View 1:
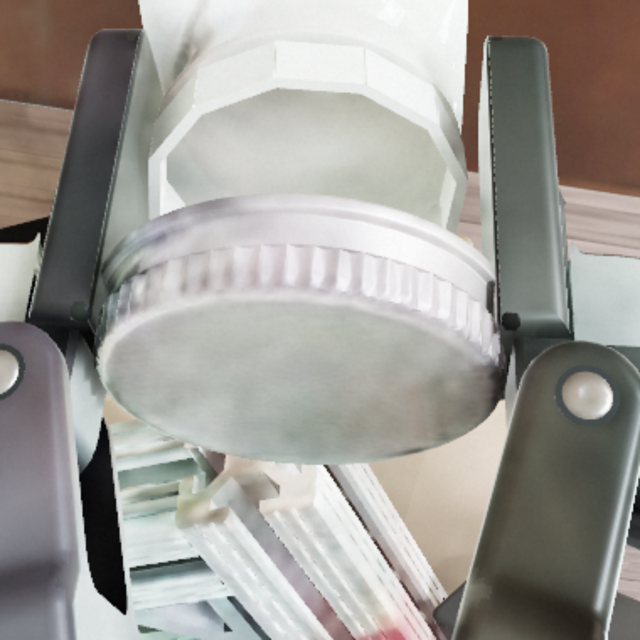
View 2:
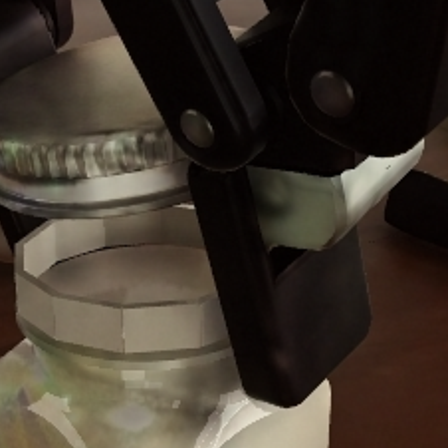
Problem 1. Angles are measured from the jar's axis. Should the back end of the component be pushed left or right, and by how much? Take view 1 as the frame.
Right, 2°
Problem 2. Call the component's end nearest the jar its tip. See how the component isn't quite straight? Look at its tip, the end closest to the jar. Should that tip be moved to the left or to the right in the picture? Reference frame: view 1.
Left
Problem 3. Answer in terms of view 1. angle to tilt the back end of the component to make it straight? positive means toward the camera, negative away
+11°
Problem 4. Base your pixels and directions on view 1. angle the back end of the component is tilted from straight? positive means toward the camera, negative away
-11°
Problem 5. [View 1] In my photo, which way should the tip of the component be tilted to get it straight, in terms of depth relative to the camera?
Away from the camera
